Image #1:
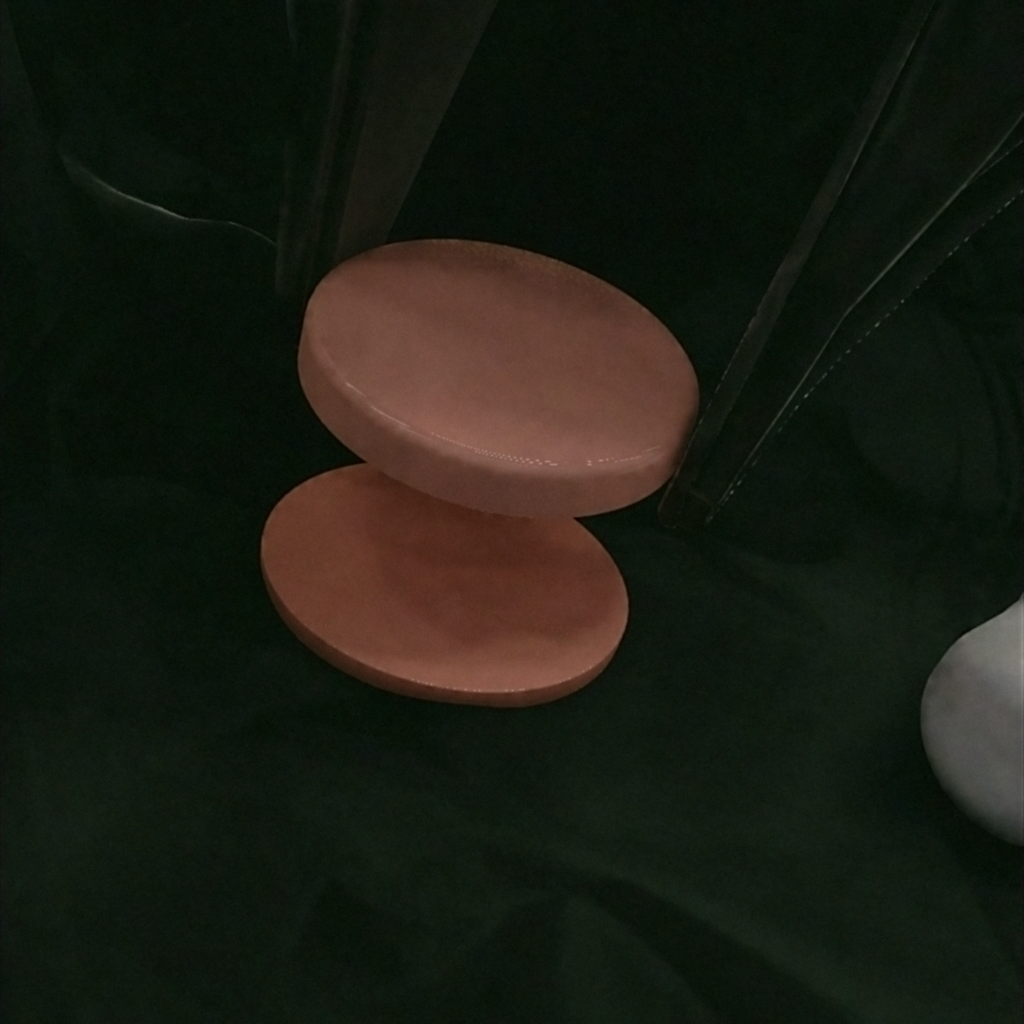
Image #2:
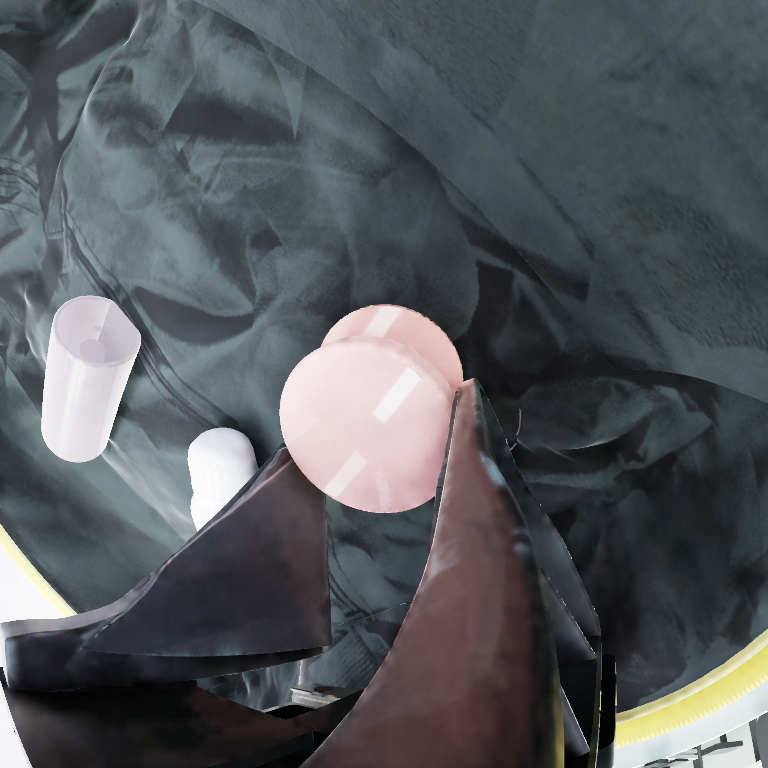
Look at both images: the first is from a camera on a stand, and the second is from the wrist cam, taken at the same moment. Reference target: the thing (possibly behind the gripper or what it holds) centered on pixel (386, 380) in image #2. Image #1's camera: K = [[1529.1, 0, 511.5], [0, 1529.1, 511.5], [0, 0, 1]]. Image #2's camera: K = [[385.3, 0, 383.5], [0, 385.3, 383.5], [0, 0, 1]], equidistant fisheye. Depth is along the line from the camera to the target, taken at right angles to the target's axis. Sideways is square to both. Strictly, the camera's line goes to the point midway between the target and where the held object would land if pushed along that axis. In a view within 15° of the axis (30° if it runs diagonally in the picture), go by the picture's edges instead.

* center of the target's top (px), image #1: (448, 565)
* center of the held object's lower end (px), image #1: (495, 389)
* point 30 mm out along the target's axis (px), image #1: (492, 397)
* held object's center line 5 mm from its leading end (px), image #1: (503, 360)
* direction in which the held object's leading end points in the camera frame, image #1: [-0.23, 0.76, 0.61]
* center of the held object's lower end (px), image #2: (370, 425)
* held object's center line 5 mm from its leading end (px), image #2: (364, 432)
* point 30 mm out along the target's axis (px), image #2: (363, 418)
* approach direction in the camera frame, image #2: [0.25, -0.39, 0.89]
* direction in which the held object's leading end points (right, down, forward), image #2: [0.31, -0.34, 0.89]
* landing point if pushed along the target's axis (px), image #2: (392, 386)
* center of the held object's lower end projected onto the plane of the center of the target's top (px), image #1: (452, 553)
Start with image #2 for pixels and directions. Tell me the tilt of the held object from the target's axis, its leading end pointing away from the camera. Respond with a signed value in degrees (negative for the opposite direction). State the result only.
1
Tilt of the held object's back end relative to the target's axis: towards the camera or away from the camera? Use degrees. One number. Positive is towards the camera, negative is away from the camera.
1
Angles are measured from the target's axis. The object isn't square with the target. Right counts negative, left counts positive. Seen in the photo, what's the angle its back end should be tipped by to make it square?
-5°
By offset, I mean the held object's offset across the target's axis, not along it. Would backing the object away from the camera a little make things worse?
Yes
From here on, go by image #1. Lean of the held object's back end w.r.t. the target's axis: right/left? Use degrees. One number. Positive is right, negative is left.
1
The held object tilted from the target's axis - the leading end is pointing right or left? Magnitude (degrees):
1° left
